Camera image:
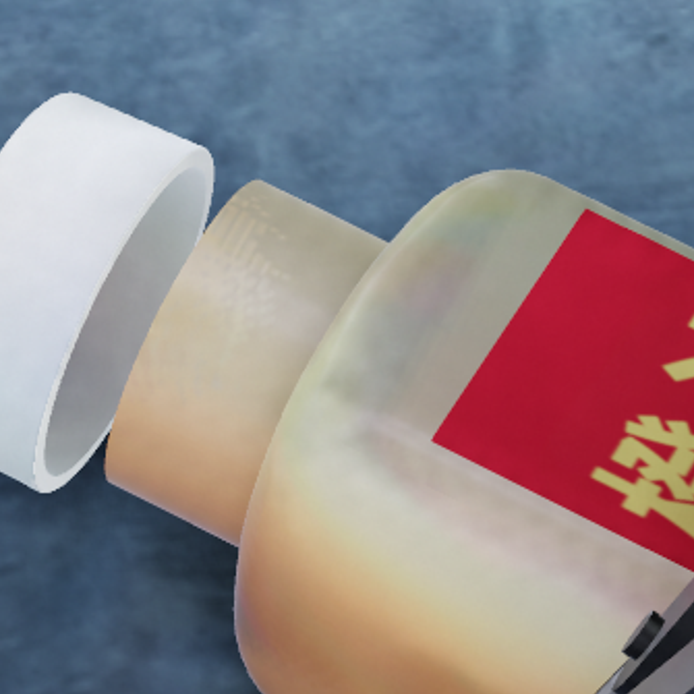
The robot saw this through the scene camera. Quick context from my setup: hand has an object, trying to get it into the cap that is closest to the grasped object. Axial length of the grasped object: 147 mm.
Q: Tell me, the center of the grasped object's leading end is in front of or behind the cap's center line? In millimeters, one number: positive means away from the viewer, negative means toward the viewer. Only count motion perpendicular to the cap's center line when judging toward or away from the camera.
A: 1.1

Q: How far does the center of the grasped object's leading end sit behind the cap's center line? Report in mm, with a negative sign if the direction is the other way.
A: 1.1
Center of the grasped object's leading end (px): (186, 332)
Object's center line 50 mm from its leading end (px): (617, 545)
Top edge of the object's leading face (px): (261, 180)
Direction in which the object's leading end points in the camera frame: [-0.88, -0.44, 0.19]
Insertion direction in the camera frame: [-0.88, -0.42, 0.19]
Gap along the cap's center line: 6.0 mm
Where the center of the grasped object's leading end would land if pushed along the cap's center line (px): (135, 307)
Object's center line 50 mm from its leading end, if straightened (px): (620, 539)
